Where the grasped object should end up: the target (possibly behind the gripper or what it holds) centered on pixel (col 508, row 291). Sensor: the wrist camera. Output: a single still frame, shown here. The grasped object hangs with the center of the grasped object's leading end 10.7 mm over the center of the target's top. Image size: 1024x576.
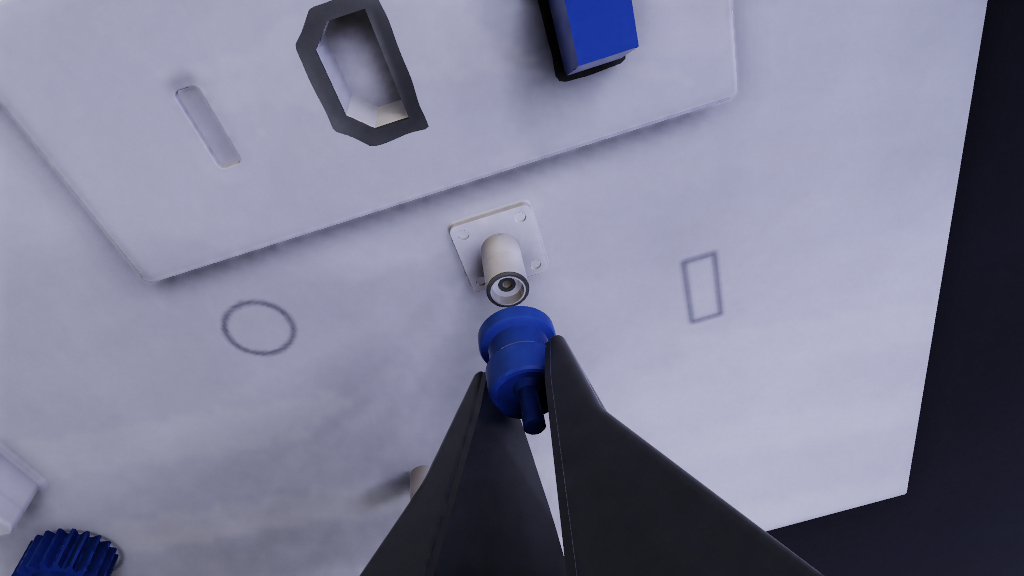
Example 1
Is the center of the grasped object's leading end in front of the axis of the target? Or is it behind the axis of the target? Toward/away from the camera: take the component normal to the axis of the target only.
Behind
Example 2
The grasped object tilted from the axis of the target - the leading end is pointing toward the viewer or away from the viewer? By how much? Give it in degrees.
Toward, 3°
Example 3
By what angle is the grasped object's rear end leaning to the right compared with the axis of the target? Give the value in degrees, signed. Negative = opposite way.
0
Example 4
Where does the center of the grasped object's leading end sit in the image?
(515, 333)
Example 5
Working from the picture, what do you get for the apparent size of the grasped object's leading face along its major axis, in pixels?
77 px
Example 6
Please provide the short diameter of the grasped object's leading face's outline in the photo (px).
56 px
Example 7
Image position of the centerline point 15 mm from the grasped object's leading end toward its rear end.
(528, 395)
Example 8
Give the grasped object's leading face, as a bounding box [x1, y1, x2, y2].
[477, 304, 553, 360]
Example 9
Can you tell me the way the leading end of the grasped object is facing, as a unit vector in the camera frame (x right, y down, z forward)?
[-0.13, -0.62, 0.78]
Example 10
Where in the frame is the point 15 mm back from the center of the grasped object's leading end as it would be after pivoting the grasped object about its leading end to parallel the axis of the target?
(526, 392)
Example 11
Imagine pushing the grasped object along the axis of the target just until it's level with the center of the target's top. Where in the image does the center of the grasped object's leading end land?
(509, 298)
